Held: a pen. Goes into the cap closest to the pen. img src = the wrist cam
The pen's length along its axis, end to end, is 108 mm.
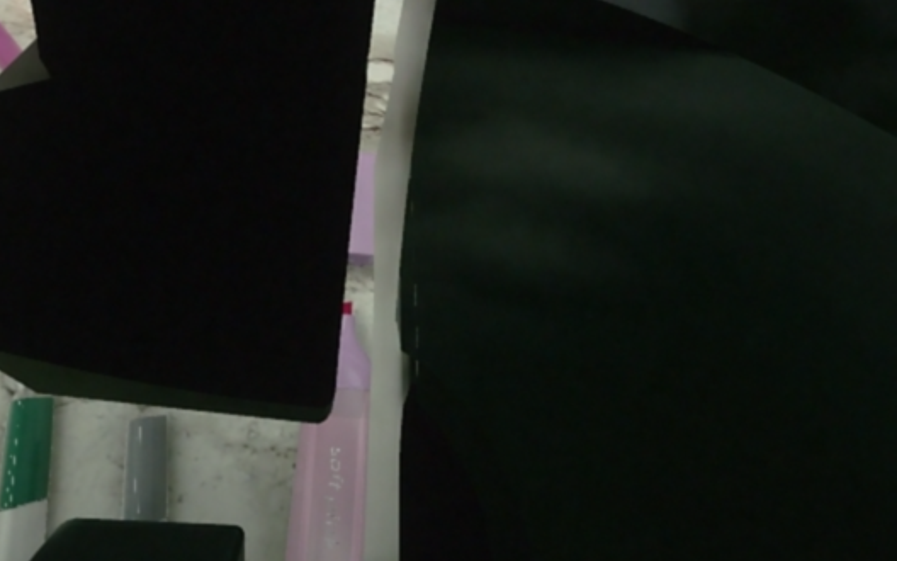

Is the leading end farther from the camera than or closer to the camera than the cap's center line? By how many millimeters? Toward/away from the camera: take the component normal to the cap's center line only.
Can't tell exactly from this view: probably between 4.0 mm closer and 7.0 mm farther. I'd look again from closer, or from another side.
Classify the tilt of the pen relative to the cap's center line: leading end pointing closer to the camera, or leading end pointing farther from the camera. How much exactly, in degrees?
3° farther
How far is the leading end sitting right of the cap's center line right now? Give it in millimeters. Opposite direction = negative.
-4.1
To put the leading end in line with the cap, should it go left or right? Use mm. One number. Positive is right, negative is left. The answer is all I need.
4.1
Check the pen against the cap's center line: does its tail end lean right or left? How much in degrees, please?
0°
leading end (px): (347, 300)
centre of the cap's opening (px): (360, 259)
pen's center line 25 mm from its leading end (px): (342, 369)
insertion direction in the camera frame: [0.07, -0.93, 0.35]
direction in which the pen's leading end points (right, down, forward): [0.07, -0.91, 0.40]
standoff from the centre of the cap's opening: 16.1 mm
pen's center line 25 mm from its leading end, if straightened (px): (342, 370)
